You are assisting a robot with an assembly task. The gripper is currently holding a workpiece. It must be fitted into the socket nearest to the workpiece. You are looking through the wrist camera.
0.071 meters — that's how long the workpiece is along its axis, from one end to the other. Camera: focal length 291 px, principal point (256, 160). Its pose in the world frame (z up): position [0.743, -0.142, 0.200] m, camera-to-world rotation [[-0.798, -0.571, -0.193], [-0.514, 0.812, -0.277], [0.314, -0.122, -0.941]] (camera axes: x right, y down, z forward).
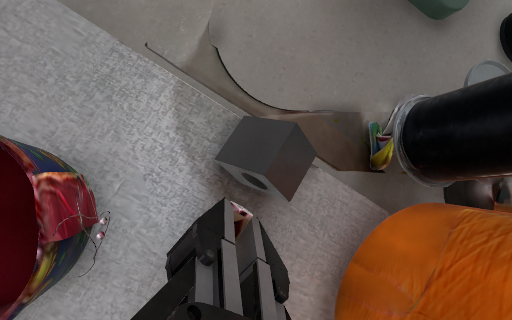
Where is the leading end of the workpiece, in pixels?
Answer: (241, 207)
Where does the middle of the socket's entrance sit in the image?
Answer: (254, 181)
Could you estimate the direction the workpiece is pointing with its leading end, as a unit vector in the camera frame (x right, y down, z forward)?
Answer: [0.53, -0.85, 0.08]
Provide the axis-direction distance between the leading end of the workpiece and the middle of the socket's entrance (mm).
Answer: 19.0 mm
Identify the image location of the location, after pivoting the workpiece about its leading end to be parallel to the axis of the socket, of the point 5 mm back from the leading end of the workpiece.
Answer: (236, 214)
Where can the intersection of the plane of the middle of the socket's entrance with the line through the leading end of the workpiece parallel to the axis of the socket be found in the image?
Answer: (257, 181)
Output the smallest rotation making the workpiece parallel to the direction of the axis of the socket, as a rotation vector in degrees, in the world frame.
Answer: [11, 0, -3]
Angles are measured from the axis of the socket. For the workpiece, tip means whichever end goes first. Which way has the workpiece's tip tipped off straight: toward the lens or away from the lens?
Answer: Toward the lens, by 11°.
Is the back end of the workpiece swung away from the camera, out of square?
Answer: Yes
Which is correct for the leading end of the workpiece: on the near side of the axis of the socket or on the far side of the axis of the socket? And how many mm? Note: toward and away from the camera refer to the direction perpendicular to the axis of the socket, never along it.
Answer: Unclear from this view: somewhere between 8.0 mm to the near side and 5.0 mm to the far side. I'd look again from closer, or from another side.
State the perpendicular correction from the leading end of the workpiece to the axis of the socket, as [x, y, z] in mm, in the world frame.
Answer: [0.9, 0.0, -3.9]
